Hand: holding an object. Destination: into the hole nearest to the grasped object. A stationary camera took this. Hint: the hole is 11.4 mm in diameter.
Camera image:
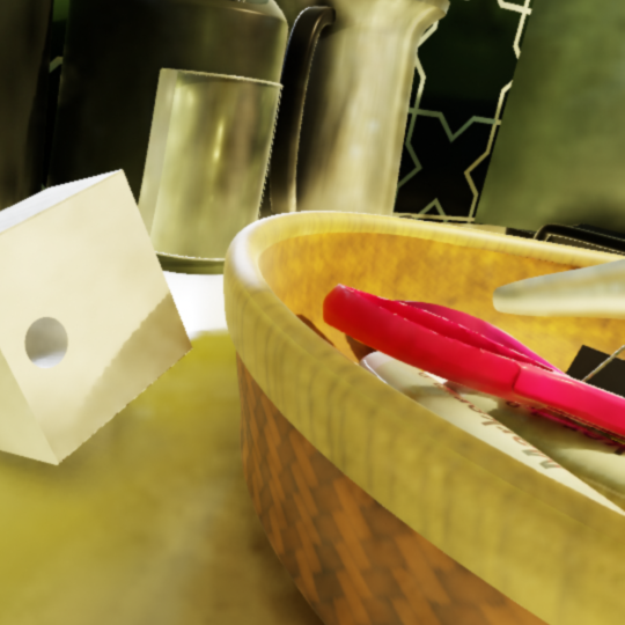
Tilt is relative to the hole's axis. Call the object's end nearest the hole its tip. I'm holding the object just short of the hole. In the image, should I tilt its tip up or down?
Up
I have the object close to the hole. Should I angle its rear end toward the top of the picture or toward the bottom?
Bottom
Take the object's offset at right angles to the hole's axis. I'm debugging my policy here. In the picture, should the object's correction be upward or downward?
Downward
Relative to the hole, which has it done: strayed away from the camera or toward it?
toward
